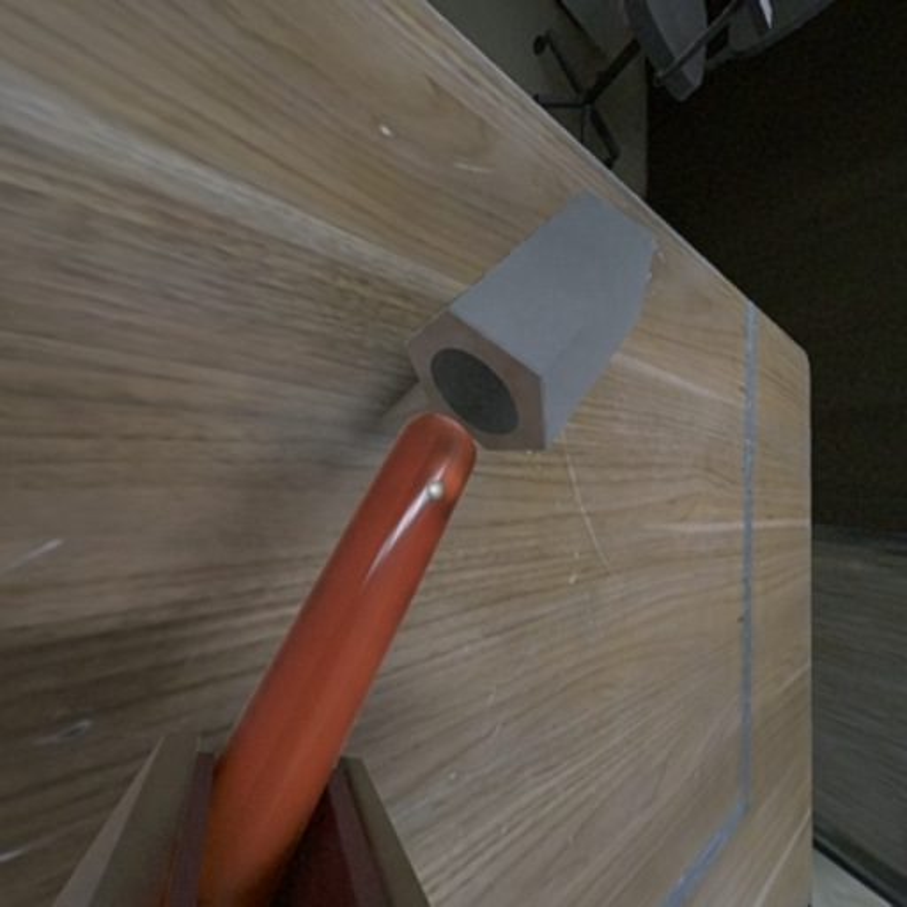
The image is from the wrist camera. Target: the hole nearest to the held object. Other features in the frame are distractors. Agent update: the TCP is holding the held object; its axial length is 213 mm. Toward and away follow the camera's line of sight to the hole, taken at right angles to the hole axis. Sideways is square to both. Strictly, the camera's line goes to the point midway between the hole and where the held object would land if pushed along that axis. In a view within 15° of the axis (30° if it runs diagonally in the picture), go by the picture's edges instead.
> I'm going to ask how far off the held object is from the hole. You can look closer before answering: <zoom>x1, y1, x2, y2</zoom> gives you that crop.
<zoom>180, 280, 590, 690</zoom>
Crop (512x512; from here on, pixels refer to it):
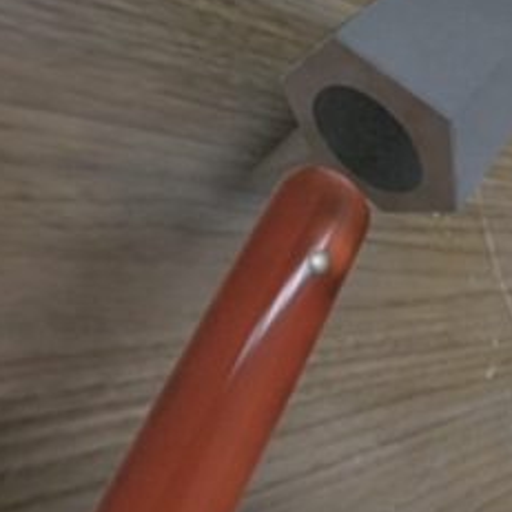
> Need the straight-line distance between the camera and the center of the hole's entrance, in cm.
5.8 cm
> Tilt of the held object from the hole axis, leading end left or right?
Left
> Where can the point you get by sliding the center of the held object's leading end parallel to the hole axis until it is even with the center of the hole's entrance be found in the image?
[361, 152]
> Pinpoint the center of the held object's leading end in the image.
[337, 179]
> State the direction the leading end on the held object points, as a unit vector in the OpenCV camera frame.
[0.40, -0.83, 0.38]
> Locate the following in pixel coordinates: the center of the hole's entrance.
[364, 144]
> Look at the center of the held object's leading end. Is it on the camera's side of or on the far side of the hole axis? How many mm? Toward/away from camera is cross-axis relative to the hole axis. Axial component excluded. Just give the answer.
Far side, 2 mm
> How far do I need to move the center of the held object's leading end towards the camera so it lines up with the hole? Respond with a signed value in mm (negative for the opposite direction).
2
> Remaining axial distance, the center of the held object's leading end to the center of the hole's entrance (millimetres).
6 mm
